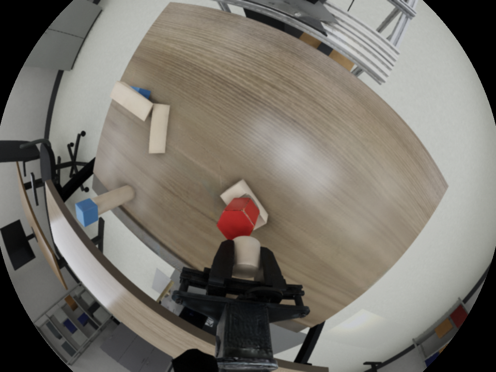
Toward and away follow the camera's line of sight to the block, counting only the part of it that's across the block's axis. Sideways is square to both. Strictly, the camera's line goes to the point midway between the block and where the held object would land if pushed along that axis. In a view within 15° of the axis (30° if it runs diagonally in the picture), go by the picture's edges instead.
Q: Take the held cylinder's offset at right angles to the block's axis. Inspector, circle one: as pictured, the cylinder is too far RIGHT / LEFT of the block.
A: Right
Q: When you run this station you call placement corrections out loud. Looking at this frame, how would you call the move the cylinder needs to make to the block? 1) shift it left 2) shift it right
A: 1
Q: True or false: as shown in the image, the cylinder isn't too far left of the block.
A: True
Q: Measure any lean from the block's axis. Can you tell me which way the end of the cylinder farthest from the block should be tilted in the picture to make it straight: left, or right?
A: Left
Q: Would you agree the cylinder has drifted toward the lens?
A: No
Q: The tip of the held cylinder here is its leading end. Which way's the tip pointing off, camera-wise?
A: Toward the camera.
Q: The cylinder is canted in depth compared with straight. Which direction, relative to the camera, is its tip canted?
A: Toward the camera
